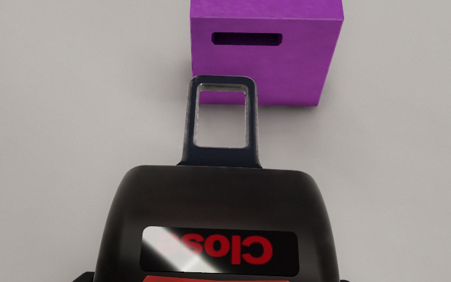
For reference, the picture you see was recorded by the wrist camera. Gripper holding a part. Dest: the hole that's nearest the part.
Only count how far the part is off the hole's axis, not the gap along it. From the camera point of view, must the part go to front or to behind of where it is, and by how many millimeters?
To behind, 4.6 mm
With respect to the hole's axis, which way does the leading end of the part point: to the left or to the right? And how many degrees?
Right, 1°
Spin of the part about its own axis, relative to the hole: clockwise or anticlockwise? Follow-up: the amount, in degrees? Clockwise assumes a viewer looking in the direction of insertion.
0°
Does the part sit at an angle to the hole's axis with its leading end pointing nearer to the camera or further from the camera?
Further
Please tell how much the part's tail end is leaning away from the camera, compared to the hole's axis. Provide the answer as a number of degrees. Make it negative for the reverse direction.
-9
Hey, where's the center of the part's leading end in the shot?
[222, 77]
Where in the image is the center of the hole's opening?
[246, 39]
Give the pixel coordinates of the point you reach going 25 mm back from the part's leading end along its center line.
[220, 141]
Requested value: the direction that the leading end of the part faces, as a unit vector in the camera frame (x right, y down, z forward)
[0.03, -0.81, 0.58]
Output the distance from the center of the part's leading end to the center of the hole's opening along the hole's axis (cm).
1.95 cm
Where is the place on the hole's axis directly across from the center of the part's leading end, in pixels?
[247, 87]
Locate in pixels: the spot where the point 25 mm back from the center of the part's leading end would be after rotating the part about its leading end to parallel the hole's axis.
[222, 149]
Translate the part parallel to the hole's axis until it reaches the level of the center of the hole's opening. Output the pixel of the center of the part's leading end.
[223, 28]
